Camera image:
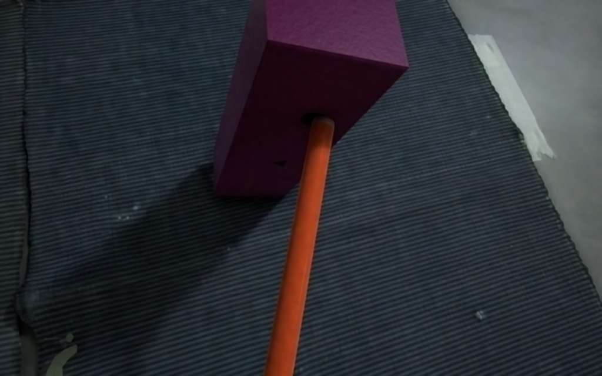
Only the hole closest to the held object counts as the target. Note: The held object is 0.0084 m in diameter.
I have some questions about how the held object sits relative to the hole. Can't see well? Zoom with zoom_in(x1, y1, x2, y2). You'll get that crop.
zoom_in(260, 50, 380, 170)
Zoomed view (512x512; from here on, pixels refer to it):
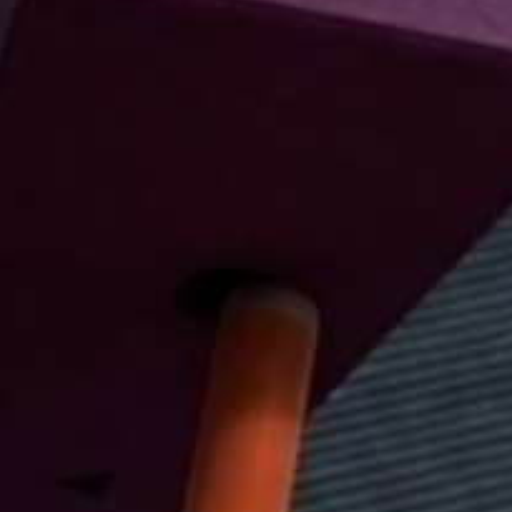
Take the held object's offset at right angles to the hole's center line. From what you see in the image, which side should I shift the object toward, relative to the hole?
The left
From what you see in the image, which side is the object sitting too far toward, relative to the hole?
The right
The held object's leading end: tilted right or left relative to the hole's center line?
right
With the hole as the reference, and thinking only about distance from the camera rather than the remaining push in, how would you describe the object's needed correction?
Further from the camera
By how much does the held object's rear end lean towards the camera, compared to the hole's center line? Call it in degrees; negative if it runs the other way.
2
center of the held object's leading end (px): [272, 309]
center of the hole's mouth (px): [226, 295]
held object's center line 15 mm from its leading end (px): [244, 464]
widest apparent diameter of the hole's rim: 107 px
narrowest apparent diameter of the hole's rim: 55 px
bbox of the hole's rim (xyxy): [172, 266, 279, 322]
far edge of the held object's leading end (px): [273, 333]
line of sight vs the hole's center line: 60°
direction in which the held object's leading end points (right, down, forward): [0.18, -0.93, 0.33]
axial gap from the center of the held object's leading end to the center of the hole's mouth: 2.7 mm
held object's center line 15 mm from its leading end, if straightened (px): [290, 467]
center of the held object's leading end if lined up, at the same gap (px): [229, 322]
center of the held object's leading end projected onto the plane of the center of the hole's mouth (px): [268, 281]
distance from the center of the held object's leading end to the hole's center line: 4.1 mm
